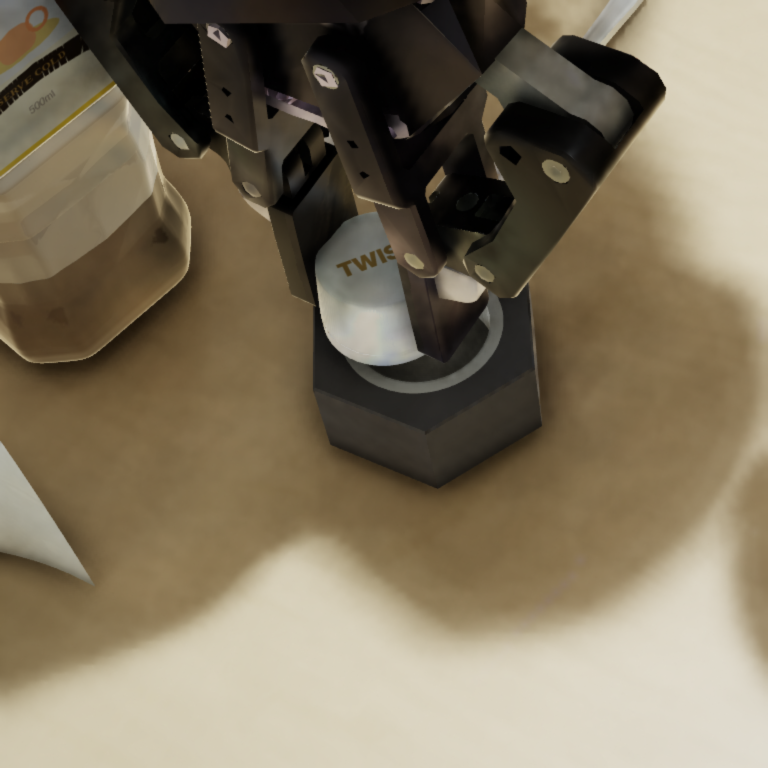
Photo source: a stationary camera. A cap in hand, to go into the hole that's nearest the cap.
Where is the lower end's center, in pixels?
(388, 312)
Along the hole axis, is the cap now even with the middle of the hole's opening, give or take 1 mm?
No
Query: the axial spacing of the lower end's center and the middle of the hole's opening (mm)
3.6 mm
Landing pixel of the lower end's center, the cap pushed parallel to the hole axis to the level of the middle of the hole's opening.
(390, 321)
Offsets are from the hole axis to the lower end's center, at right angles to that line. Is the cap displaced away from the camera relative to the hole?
Yes
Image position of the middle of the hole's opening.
(421, 325)
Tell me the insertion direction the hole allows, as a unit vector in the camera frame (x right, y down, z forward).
[0.14, 0.54, 0.83]
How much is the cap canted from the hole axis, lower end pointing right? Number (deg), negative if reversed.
-2
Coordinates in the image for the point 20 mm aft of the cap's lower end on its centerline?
(379, 261)
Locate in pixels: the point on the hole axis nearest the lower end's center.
(419, 317)
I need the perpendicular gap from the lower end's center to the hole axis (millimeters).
7.6 mm
